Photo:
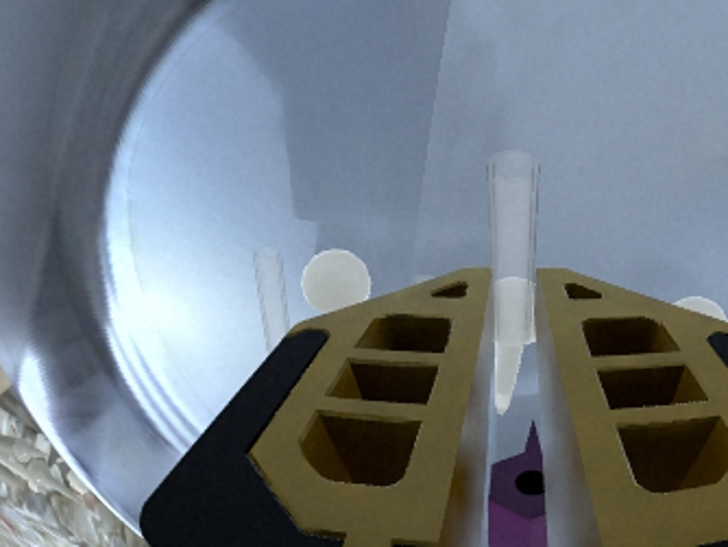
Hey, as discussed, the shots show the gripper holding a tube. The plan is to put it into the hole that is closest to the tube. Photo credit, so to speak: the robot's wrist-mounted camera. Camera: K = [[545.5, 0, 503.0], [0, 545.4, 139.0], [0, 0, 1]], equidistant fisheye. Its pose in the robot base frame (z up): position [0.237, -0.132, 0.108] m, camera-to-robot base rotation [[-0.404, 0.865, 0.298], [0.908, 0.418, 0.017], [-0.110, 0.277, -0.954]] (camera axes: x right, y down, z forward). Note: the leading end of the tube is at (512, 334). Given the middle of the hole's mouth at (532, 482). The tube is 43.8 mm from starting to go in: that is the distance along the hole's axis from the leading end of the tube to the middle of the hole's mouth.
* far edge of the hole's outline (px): (532, 470)
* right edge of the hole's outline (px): (549, 483)
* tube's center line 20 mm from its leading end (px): (512, 266)
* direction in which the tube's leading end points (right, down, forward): [0.01, 0.81, 0.59]
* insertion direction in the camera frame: [-0.01, 0.96, 0.28]
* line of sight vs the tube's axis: 33°
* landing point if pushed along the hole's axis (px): (508, 477)
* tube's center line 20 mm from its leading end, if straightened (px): (514, 240)
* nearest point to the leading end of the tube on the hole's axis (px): (541, 339)

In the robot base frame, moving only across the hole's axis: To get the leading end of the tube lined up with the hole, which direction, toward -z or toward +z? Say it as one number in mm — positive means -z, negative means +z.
-1

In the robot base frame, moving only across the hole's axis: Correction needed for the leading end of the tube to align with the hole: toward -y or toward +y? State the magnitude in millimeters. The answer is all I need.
5 mm +y

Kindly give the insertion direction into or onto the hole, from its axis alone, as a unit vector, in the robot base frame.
[0.92, 0.40, 0.00]

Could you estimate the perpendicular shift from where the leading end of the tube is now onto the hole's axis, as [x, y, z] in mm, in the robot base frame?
[-2.2, 5.1, 1.2]

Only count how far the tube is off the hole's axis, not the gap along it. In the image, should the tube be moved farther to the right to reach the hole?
Yes

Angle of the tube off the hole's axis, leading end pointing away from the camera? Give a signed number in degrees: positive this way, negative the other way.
20

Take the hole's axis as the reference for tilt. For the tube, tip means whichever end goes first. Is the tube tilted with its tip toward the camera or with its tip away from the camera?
It's tilted 20° with its tip away from the camera.

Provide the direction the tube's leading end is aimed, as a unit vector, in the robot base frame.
[0.87, 0.35, -0.34]
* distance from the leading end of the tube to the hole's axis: 6 mm
